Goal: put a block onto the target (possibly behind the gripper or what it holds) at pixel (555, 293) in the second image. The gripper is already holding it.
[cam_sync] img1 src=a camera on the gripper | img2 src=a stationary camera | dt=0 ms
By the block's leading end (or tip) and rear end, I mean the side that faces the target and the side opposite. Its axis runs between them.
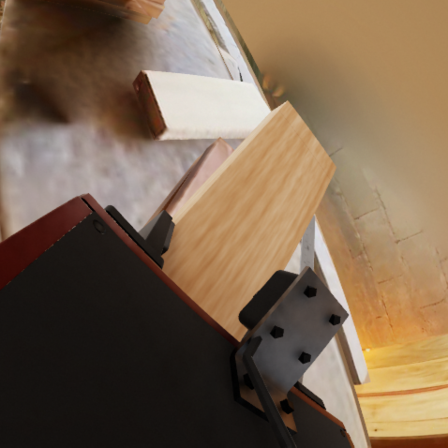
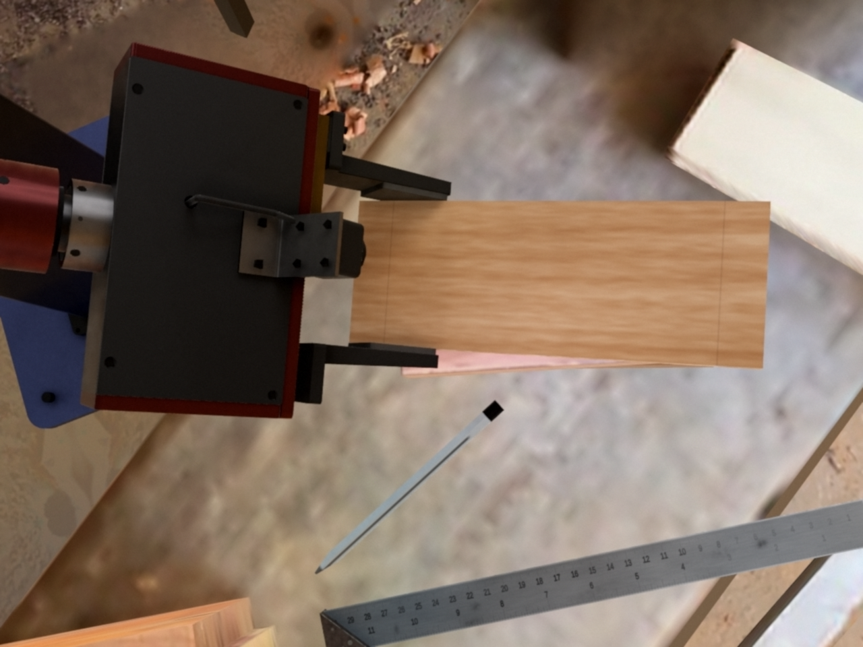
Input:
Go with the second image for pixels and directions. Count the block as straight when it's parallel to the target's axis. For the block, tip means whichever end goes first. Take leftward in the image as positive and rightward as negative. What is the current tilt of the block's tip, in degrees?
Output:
-10°
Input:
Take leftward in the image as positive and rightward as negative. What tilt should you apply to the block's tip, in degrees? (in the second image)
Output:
10°
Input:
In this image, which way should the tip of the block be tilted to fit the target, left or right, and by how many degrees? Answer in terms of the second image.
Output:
Left, 10 degrees
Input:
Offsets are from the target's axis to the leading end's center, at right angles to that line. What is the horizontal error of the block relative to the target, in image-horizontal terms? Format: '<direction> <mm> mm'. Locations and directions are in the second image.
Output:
left 0.9 mm
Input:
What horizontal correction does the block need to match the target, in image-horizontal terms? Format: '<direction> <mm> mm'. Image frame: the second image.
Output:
right 0.9 mm
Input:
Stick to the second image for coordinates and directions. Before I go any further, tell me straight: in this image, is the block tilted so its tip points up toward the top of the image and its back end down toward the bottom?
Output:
Yes
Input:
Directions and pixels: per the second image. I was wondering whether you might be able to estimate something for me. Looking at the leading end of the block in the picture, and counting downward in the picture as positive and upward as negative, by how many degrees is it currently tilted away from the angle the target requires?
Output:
-3°
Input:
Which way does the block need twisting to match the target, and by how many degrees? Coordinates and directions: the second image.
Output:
Counterclockwise, 8°
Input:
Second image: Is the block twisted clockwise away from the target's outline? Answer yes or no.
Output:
Yes
